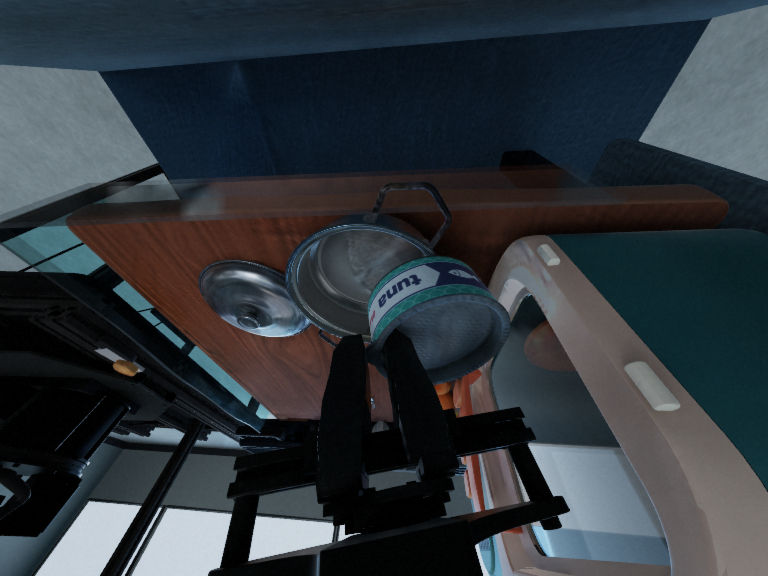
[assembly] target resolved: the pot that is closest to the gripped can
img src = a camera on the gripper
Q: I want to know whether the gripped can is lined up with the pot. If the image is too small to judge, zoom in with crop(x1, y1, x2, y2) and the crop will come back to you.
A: crop(170, 30, 620, 480)
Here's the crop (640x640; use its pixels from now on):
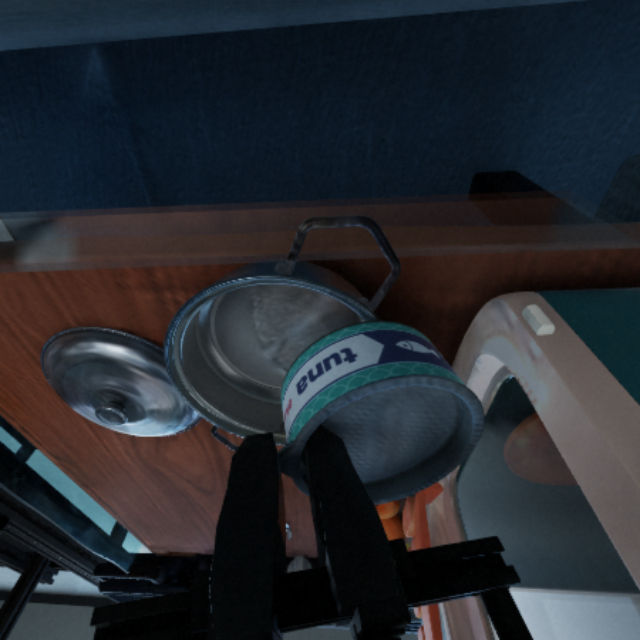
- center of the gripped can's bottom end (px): (359, 389)
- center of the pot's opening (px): (281, 381)
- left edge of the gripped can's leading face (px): (279, 397)
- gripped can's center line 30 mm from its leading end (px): (385, 448)
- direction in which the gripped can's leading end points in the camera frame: [-0.16, -0.61, 0.78]
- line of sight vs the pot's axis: 46.6°
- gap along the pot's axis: 8 mm
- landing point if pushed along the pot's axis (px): (358, 375)

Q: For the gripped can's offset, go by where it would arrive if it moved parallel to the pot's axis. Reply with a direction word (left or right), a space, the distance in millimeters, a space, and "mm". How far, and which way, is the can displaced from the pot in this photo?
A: right 33 mm

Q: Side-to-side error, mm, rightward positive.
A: 33 mm

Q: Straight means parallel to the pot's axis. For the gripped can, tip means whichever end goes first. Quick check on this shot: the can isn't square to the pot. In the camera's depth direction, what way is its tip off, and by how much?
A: Away from the camera, 5.4°

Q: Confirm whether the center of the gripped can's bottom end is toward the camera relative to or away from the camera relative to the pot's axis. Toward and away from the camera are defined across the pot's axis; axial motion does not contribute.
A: toward

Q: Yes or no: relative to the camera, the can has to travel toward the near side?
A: No

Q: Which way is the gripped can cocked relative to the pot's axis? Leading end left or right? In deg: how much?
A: left, 12.7°
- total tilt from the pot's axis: 13.7°
